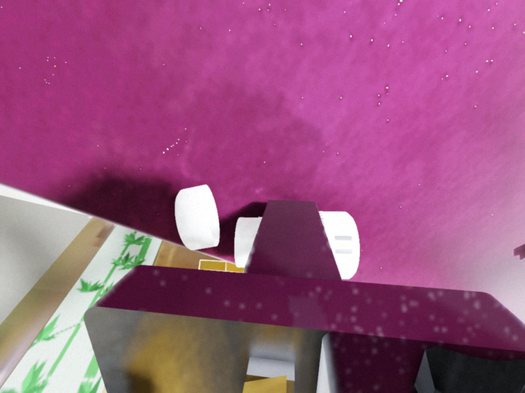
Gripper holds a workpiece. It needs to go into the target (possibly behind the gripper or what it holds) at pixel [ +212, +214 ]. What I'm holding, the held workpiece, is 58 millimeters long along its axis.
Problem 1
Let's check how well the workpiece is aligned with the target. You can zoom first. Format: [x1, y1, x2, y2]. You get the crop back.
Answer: [180, 70, 420, 310]
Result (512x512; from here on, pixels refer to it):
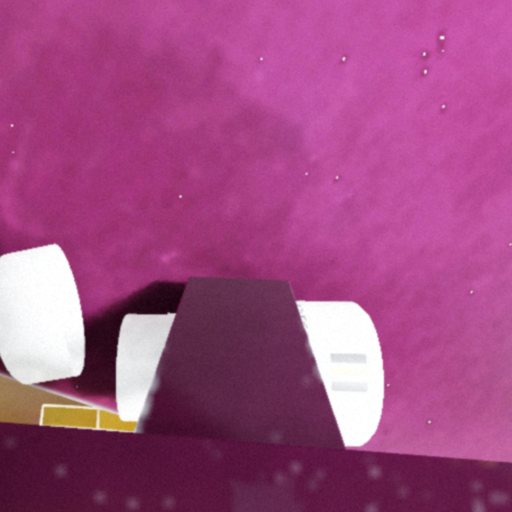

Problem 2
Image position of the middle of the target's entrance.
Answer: (70, 308)

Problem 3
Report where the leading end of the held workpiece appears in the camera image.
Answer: (124, 366)

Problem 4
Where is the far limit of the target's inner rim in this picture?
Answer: (80, 310)

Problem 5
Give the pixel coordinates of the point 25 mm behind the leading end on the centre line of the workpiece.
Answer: (225, 368)

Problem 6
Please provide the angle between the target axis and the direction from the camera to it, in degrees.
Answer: 79

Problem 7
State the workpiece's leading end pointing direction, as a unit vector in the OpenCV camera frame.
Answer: [-1.00, -0.01, 0.05]

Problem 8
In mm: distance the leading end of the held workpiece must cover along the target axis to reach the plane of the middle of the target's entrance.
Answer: 9.3 mm

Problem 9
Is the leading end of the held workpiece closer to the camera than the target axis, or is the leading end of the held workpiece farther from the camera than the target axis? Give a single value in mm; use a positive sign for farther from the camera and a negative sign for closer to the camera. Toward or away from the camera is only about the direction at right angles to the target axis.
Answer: 8.5

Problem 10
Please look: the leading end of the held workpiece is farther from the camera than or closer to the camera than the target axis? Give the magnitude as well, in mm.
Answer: 8.5 mm farther

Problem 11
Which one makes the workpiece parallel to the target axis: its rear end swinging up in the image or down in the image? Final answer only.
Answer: up

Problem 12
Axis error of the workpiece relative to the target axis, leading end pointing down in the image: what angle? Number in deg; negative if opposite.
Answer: -12

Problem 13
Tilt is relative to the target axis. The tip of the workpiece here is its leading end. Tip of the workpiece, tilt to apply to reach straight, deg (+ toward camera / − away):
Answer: 4°

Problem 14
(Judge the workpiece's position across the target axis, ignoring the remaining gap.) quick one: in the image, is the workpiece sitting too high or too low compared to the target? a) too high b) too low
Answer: b

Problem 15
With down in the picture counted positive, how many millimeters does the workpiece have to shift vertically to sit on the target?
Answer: -16.1 mm
